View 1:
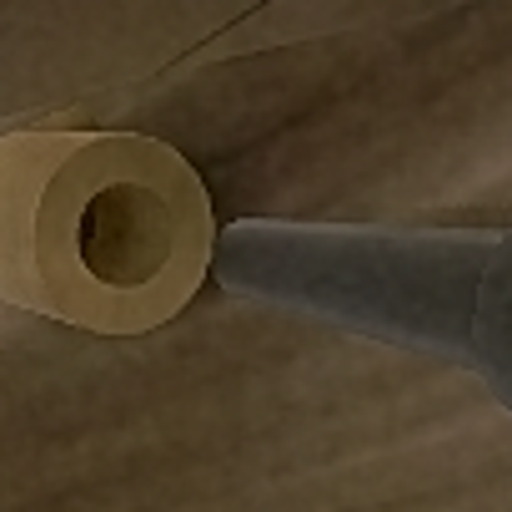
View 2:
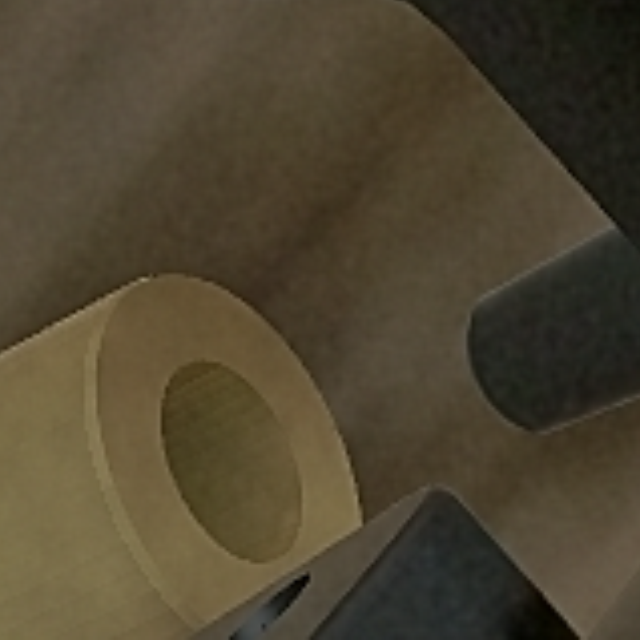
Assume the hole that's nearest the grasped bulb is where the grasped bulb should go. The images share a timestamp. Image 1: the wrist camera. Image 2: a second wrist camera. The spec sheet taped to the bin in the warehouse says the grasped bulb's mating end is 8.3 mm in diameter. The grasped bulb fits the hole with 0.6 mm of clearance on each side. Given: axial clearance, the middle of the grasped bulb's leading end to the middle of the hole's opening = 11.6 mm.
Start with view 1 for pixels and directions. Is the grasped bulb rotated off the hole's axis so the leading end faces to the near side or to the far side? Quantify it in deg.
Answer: 4.2° to the near side
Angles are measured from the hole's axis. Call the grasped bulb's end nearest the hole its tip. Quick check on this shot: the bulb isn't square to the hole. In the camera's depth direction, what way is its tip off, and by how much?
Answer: Toward the camera, 4.2°
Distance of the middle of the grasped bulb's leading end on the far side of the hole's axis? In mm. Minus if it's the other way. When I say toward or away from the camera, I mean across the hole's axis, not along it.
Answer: 5
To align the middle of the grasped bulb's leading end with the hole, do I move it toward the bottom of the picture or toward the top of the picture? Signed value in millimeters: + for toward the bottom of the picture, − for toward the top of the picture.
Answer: 0
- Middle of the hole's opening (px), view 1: (125, 234)
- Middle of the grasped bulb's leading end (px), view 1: (238, 257)
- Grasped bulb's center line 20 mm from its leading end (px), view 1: (383, 280)
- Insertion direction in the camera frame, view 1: [-0.48, -0.11, 0.87]
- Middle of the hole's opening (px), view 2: (232, 460)
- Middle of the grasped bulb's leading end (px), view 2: (498, 372)
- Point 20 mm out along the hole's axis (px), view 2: (575, 290)
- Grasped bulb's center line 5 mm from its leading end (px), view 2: (588, 329)
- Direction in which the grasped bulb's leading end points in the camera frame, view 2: [-0.76, 0.49, 0.43]
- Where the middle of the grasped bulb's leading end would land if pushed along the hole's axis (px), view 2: (306, 466)
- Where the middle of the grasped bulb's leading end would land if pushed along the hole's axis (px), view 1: (178, 246)
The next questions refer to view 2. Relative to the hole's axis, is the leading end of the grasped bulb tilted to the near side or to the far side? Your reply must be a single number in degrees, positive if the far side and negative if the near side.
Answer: -4.2
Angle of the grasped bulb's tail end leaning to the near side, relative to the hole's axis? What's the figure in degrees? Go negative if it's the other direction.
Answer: -4.2
